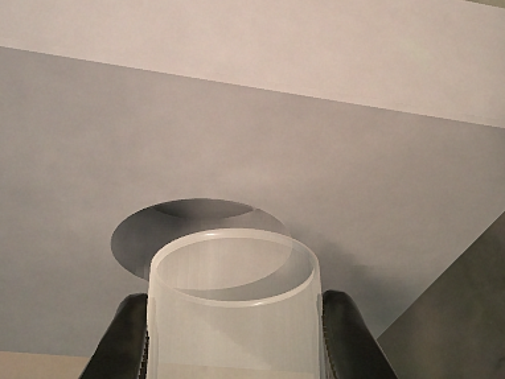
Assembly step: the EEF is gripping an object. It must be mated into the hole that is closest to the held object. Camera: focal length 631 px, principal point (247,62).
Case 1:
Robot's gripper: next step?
Move the object 5 mm left. Then guide it straight in.
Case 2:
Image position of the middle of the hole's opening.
(202,248)
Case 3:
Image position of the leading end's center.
(235,268)
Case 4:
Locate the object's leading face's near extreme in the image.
(237,227)
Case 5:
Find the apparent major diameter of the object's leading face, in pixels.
167
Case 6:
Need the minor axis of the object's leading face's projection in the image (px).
75
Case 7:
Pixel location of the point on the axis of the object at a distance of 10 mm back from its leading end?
(235,335)
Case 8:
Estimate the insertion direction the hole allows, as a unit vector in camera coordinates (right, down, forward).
[-0.02, -0.70, 0.71]
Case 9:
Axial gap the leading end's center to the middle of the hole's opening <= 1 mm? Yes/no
no
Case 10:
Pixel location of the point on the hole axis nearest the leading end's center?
(201,271)
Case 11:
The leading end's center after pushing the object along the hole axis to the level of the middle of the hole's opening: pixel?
(234,246)
